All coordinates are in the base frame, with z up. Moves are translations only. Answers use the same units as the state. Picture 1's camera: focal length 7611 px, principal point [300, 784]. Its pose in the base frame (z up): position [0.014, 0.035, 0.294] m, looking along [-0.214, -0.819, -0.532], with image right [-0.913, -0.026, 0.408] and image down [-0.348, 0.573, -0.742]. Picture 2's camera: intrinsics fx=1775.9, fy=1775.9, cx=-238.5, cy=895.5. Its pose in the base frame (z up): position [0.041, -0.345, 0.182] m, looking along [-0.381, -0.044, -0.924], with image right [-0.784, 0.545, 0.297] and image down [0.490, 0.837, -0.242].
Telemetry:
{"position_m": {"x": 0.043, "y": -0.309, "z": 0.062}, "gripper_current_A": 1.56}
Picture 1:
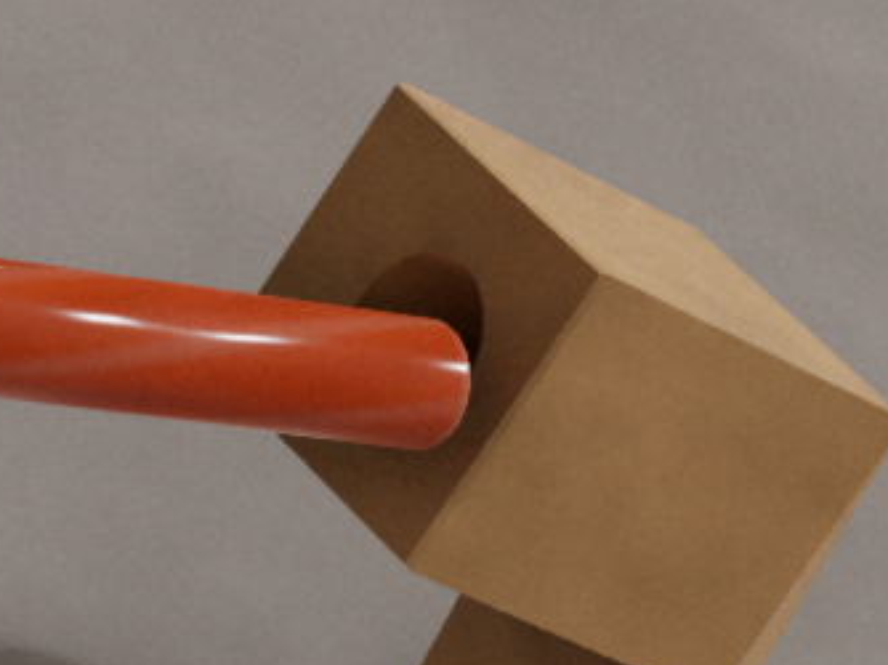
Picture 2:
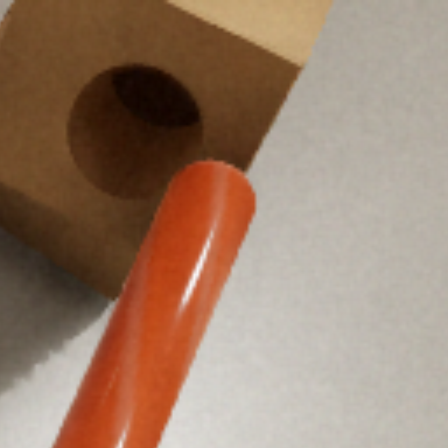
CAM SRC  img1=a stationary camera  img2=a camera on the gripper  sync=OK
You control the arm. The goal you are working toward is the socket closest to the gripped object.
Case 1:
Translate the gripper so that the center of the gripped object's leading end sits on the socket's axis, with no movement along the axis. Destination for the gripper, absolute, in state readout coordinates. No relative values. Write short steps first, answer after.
Now at {"x": 0.043, "y": -0.309, "z": 0.062}
Move by {"x": 0.005, "y": -0.008, "z": -0.002}
x: 0.043 + 0.005 = 0.048
y: -0.309 - 0.008 = -0.317
z: 0.062 - 0.002 = 0.060
Answer: {"x": 0.048, "y": -0.317, "z": 0.060}
